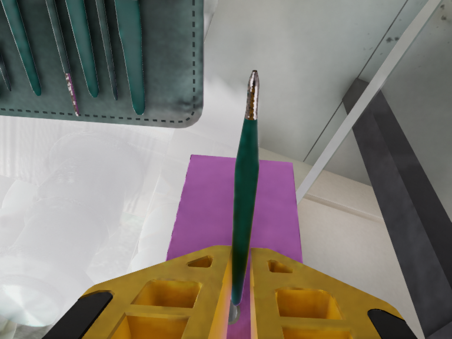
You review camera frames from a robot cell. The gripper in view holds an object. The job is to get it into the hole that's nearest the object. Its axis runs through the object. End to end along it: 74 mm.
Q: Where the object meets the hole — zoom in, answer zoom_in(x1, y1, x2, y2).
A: zoom_in(130, 179, 290, 339)
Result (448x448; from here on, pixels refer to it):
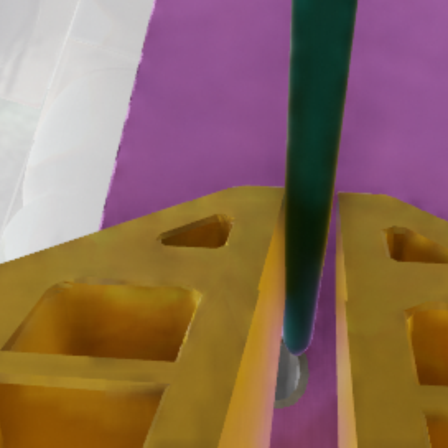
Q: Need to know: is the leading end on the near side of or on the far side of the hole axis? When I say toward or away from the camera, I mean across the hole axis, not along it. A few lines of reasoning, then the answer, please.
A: Leading end at (296, 349), hole at (260, 368)
Gap along the axis ≈ 8.1 mm
Pushed straight in, it lands at (291, 390)
Its miss has a component of 17.8 px to the near side
Scale that way ≈ 8.38 px/mm
Offset = 17.8 / 8.38 = 2.1 mm
=> near side
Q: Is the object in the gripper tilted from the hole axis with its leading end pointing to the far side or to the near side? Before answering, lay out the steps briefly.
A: If it were straight, the object would be seen about 31° from end-on
It's seen about 30° from end-on
Its rear end leans 31 - 30 = 1° to the near side, so its leading end points to the far side
=> far side
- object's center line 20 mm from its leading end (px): (305, 236)
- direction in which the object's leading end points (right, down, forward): [-0.03, 0.76, 0.65]
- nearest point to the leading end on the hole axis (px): (263, 328)
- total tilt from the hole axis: 2°
